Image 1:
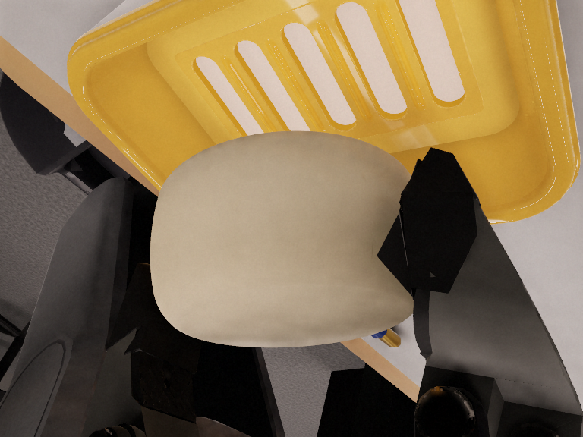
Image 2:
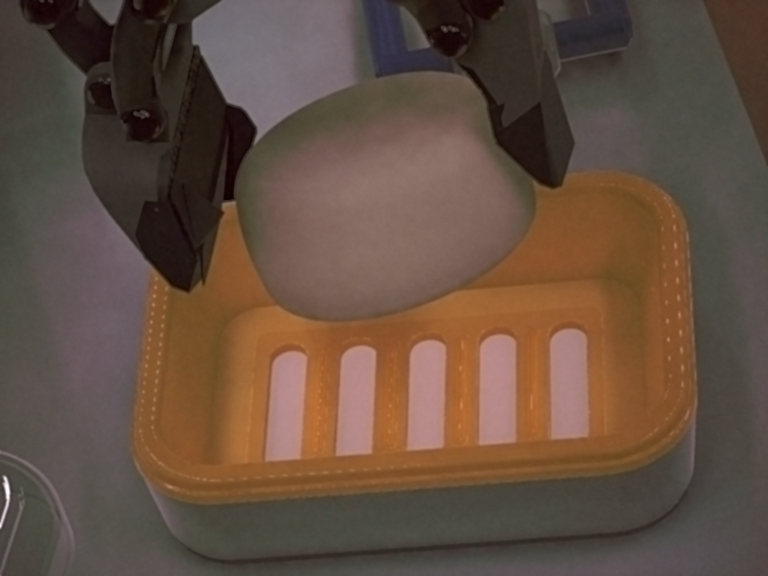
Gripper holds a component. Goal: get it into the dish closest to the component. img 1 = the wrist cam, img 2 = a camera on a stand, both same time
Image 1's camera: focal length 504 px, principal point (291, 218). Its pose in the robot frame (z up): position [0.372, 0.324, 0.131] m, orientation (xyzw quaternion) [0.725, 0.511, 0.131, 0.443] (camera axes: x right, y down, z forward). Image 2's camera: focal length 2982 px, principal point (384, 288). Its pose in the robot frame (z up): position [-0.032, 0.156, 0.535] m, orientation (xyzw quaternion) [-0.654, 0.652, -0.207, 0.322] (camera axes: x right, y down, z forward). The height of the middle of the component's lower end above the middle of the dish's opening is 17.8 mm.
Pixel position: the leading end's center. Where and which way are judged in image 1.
(286, 199)

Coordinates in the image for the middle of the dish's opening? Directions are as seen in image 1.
(299, 140)

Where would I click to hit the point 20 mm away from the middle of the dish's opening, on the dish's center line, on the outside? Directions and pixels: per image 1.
(280, 194)

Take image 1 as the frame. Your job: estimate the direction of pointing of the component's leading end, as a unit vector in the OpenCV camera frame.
[-0.05, -0.89, 0.45]

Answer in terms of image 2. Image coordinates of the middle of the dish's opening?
(410, 319)

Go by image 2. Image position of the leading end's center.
(404, 252)

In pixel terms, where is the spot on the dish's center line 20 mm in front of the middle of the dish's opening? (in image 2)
(397, 259)

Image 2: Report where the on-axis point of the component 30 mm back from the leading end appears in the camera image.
(363, 140)

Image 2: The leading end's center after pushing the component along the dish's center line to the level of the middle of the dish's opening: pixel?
(415, 305)

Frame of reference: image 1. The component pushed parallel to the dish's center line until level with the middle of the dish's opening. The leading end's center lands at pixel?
(303, 152)

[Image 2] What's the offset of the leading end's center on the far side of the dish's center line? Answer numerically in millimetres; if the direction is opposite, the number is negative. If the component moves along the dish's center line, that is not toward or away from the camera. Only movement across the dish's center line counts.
+4.2

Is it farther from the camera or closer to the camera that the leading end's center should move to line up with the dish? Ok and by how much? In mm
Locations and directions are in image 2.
closer, 4.2 mm

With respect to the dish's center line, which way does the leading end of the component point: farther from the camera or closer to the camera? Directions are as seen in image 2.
closer

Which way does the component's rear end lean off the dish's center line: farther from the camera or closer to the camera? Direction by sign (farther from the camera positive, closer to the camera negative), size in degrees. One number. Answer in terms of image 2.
+19

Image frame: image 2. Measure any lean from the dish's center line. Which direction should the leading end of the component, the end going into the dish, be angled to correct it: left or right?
left
